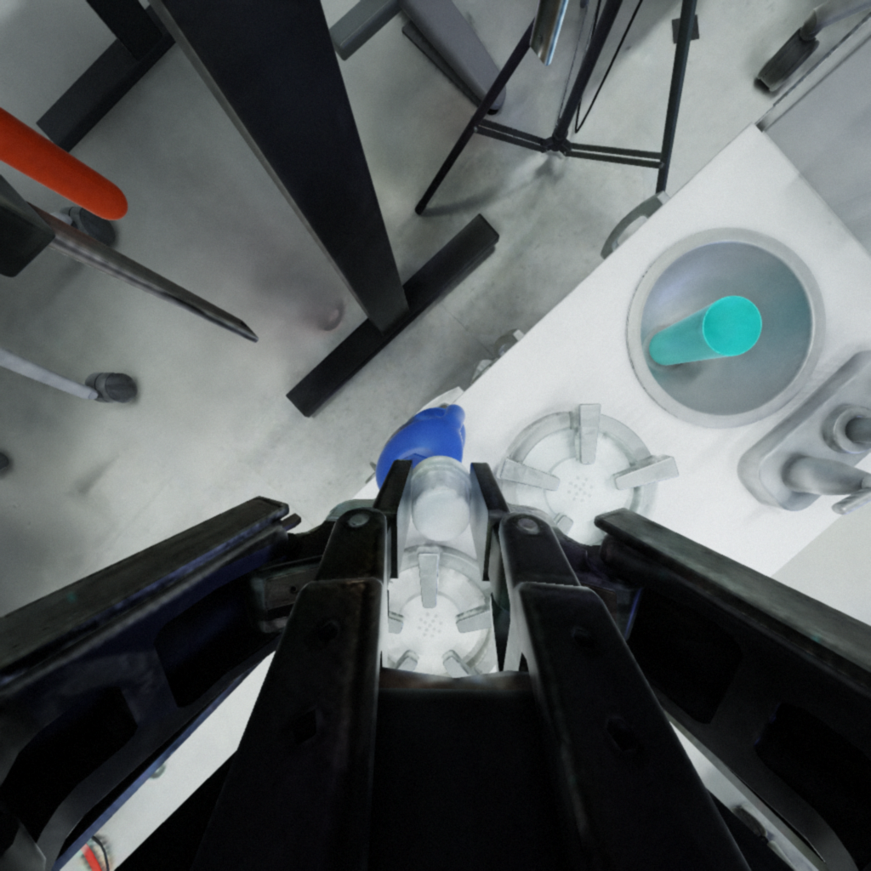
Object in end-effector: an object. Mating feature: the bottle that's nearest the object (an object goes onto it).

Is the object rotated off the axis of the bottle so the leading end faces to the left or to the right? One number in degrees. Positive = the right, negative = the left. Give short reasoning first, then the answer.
Leading end at (440, 483)
20 mm back along its center line: (441, 511)
If it were straight, that would be at (440, 497)
The difference has a component of 0.4 px to the right
At about 3.04 px/mm, that's 0.4 / 3.04 = 0.1 mm
Its rear end leans asin(0.1 / 20) = 0° that way
Answer: 0
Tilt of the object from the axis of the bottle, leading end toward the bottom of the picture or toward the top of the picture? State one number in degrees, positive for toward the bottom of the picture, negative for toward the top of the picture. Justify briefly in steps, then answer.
Leading end at (440, 483)
20 mm back along its center line: (441, 511)
If it were straight, that would be at (440, 497)
The difference has a component of 14.5 px toward the bottom of the picture
At about 3.01 px/mm, that's 14.5 / 3.01 = 4.8 mm
Its rear end leans asin(4.8 / 20) = 14° that way, so its leading end points toward the top of the picture
Answer: -14
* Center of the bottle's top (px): (415, 475)
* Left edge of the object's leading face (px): (408, 483)
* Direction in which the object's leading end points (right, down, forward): [0.00, -0.29, 0.96]
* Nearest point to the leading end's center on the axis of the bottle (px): (410, 485)
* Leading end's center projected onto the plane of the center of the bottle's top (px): (439, 473)
